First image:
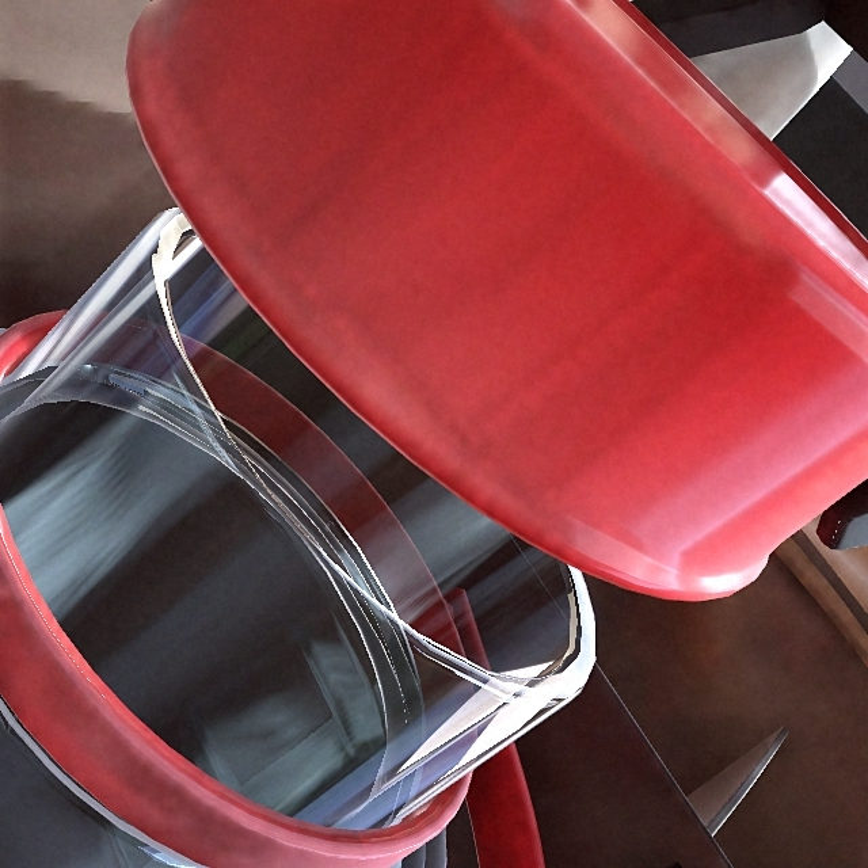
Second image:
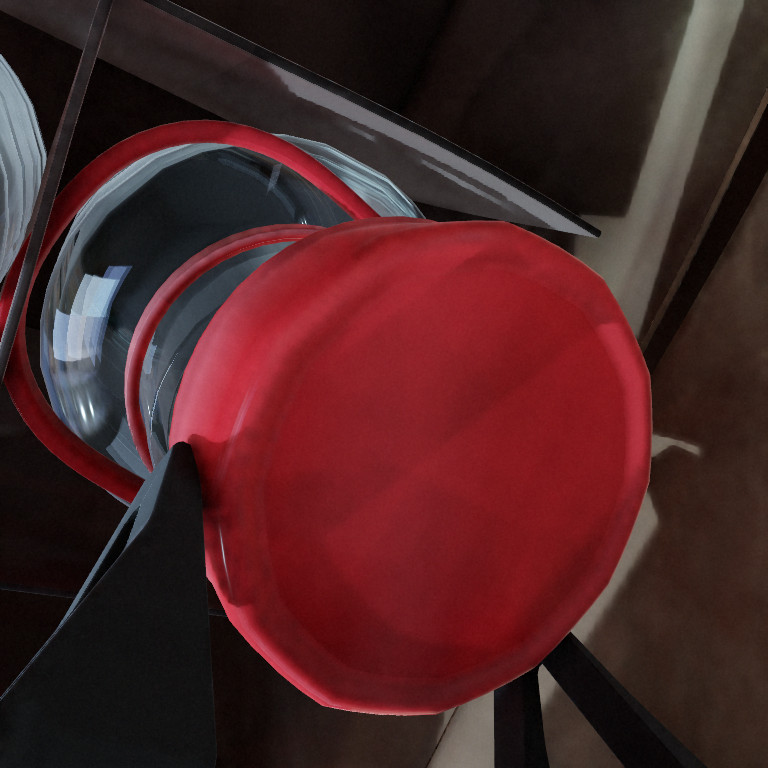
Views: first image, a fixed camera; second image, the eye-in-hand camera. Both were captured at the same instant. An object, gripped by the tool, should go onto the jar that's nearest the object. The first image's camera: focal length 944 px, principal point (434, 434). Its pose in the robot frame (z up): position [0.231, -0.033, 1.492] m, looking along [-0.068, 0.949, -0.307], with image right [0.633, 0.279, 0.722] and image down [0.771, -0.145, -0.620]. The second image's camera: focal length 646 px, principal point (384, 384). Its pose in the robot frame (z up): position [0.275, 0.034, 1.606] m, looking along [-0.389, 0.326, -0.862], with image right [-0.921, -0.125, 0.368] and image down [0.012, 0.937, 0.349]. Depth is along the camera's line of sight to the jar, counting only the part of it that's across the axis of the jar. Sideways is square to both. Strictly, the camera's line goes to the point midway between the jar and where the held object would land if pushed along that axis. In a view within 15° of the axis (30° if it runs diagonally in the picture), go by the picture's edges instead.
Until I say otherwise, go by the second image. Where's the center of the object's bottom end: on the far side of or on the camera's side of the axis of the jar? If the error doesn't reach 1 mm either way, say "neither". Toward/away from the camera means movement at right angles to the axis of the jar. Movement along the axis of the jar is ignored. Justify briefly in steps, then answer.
The second image: leading end at (392, 438), jar at (327, 432)
The first image: leading end at (483, 276), jar at (400, 429)
Let g be the gap along the axis, d the offset away from the second image's camera, and s the offset to the right in the second image
s ≈ 12.8 mm
In the second image it looks 10.9 mm out along the axis: 0.51 g + 0.86 d - 0.06 s = 10.9
In the first image it looks 23.3 mm out along the axis: 0.94 g + 0.27 d - 0.19 s = 23.3
Solving: g = 28.3 mm, d = -3.2 mm
So: camera's side

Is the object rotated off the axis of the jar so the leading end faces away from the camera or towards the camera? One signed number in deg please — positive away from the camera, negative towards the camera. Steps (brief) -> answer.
Leading end at (392, 438)
30 mm back along its center line: (456, 475)
If it were straight, that would be at (445, 497)
The difference has a component of 9.1 px towards the camera
At about 3.59 px/mm, that's 9.1 / 3.59 = 2.5 mm
Its tail end leans asin(2.5 / 30) = 5° that way, so its leading end points away from the camera
So: 5

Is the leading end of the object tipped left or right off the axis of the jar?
left
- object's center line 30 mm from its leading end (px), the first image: (635, 110)
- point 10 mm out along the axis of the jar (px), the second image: (338, 447)
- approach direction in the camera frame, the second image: [-0.37, -0.35, 0.86]
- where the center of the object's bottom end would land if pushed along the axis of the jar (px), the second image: (356, 398)
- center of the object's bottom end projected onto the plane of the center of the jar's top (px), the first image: (346, 400)

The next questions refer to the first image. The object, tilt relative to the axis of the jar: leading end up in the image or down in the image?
down

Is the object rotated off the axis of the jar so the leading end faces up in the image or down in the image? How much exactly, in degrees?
down, 5°
